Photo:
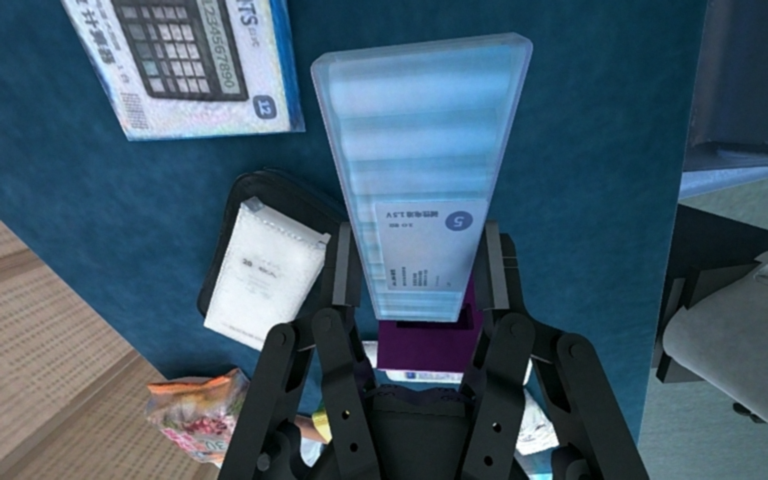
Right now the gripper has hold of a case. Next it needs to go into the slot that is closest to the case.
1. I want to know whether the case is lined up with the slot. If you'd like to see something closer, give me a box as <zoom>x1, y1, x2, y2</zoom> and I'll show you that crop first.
<zoom>200, 0, 630, 430</zoom>
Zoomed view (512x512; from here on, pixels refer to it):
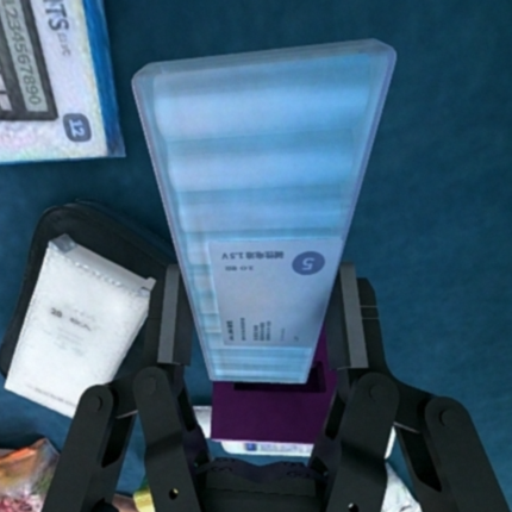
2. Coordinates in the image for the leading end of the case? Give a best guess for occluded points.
(257, 370)
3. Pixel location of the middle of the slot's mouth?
(278, 375)
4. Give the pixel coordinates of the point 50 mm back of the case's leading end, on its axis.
(256, 319)
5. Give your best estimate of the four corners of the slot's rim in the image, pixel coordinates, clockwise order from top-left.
(233, 358), (322, 360), (326, 393), (232, 390)
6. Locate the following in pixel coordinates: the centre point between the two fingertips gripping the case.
(256, 278)
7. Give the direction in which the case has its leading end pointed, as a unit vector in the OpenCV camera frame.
[0.10, 0.68, 0.73]
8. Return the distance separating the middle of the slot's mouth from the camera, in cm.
19.6 cm
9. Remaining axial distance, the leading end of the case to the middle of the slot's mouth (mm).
Unclear when looking along the axis: about 12 to 33 mm. A side view would help.
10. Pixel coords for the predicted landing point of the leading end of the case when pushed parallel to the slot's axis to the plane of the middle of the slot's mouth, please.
(256, 378)
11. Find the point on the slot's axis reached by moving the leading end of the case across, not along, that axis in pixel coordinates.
(281, 367)
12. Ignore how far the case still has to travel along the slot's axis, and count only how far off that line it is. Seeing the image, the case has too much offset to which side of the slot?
The left
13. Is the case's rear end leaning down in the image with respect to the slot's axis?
no
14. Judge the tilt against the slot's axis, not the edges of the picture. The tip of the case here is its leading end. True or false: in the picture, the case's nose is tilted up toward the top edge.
False
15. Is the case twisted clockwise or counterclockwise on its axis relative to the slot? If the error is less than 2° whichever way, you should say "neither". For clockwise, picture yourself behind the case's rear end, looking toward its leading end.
neither
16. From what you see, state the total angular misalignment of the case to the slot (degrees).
13°
